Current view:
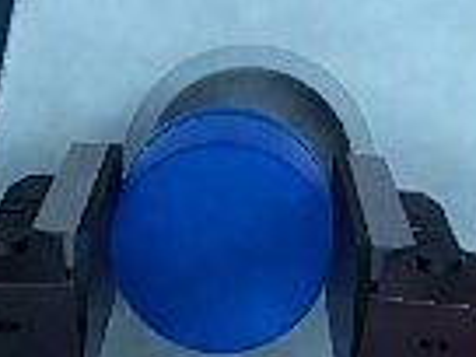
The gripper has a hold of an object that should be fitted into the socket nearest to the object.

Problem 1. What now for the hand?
Tilt the object's back end 5° toward the top of the picture, pivoting on its leading end. Move the object 3.1 mm to the right. Then push it straight in.
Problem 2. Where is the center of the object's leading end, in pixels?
(225, 207)
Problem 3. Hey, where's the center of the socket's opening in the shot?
(248, 171)
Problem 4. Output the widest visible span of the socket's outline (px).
209 px
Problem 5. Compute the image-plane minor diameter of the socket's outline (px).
205 px
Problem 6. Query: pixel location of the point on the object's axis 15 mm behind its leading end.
(223, 247)
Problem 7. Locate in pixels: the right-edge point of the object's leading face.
(331, 206)
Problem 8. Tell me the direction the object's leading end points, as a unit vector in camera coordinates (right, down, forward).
[-0.03, -0.15, 0.99]
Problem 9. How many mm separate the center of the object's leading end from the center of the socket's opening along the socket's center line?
Hard to tell from nearly end-on: about 11 to 33 mm. A look from the side would settle it.
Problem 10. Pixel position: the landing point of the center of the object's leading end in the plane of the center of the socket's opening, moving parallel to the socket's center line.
(229, 171)
